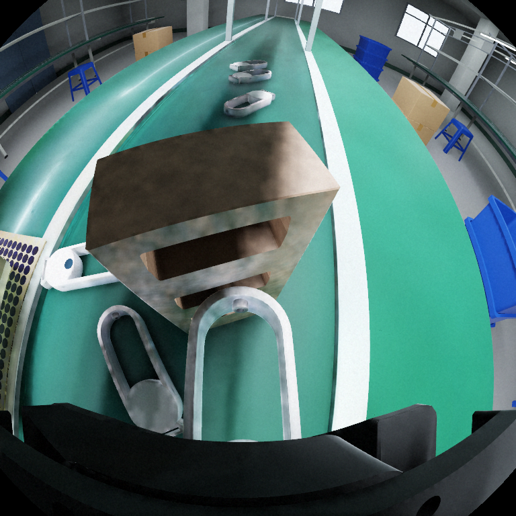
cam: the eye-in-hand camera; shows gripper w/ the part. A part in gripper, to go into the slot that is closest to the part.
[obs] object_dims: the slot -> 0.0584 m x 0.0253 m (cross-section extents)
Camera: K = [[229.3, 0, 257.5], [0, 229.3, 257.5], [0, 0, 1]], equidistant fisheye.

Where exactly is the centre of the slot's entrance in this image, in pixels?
(224, 292)
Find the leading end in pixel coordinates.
(240, 292)
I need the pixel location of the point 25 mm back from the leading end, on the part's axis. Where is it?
(240, 332)
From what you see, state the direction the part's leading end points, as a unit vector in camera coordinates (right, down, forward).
[-0.04, -0.79, 0.62]
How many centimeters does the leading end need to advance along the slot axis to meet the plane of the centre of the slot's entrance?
0.37 cm
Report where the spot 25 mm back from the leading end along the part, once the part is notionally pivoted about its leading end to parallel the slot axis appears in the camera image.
(254, 332)
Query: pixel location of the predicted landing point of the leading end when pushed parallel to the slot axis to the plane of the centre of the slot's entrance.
(238, 287)
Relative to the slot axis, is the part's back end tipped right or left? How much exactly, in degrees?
17° left
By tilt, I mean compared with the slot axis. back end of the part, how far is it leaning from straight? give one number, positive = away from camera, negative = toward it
-14°
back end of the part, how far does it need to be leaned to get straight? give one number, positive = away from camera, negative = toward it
+14°
